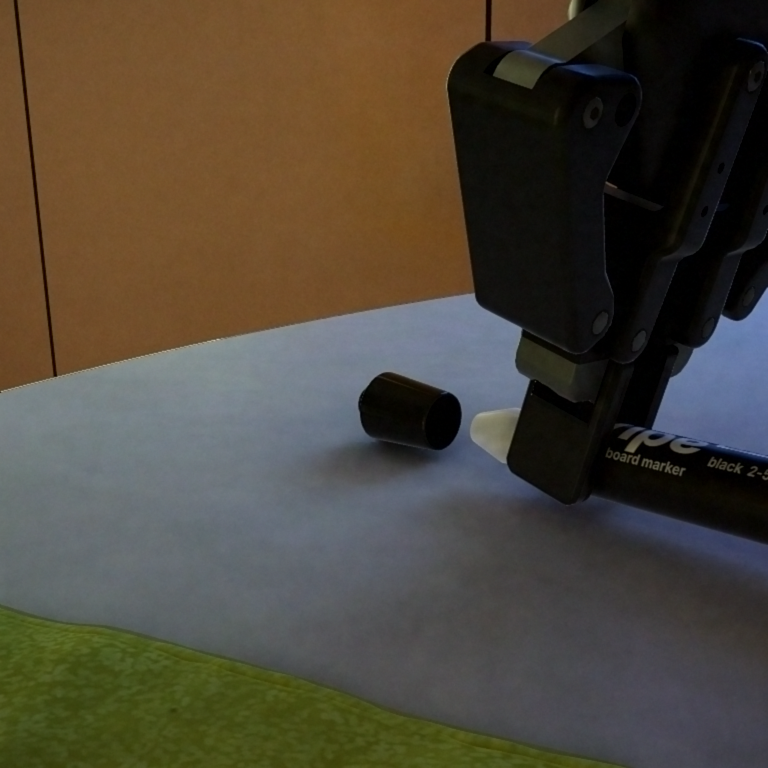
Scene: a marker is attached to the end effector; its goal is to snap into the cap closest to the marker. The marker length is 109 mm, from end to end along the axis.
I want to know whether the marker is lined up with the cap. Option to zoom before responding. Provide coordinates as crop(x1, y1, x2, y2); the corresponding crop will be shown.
crop(390, 360, 540, 510)
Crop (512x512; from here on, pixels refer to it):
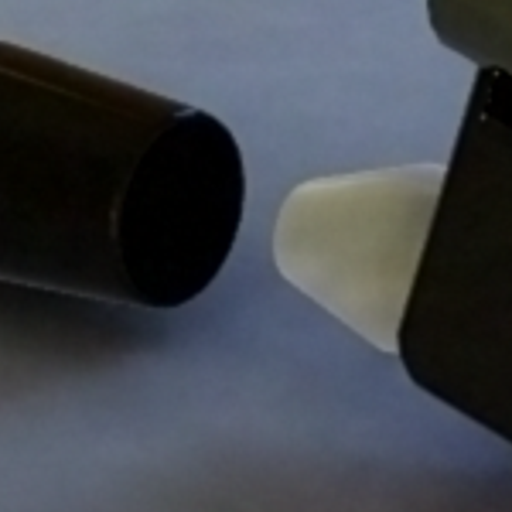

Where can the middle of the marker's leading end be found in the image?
(306, 231)

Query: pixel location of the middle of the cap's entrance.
(181, 211)

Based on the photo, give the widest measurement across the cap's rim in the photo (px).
182

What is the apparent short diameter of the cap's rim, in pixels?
111

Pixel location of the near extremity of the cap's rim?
(125, 195)

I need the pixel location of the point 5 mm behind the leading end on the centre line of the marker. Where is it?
(358, 244)

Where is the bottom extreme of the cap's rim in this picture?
(156, 299)

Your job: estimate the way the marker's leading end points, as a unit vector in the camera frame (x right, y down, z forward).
[-0.72, -0.17, 0.67]

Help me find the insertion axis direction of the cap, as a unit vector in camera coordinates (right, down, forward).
[-0.73, -0.19, 0.66]

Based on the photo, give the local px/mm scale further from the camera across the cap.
7.7

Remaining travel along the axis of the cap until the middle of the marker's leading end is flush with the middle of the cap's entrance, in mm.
15.7 mm

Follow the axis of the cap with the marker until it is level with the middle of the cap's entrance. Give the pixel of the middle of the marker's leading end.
(151, 189)

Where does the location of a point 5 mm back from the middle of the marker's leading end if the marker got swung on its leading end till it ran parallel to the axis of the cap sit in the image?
(358, 245)

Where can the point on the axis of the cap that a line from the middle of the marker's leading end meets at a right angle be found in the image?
(335, 253)

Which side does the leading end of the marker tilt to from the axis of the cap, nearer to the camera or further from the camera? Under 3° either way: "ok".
ok

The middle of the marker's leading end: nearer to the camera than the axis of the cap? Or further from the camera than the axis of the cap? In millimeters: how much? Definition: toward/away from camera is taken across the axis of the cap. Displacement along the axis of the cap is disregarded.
4.4 mm nearer

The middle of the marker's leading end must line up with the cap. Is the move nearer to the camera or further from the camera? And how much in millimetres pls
4.4 mm further
